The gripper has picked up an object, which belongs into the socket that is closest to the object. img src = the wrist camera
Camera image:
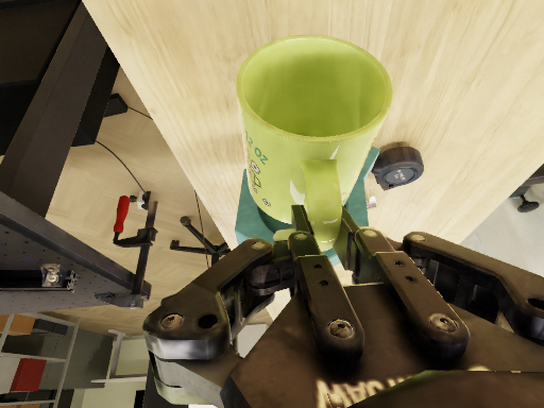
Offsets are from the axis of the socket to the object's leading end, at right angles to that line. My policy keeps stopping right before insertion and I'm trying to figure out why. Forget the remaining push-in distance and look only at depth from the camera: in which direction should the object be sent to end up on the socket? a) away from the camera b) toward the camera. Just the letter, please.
a
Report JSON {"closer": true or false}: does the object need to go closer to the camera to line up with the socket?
{"closer": false}
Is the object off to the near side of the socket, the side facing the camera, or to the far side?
near
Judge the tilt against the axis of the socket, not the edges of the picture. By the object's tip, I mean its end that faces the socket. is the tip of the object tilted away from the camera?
yes
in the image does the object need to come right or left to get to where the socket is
right
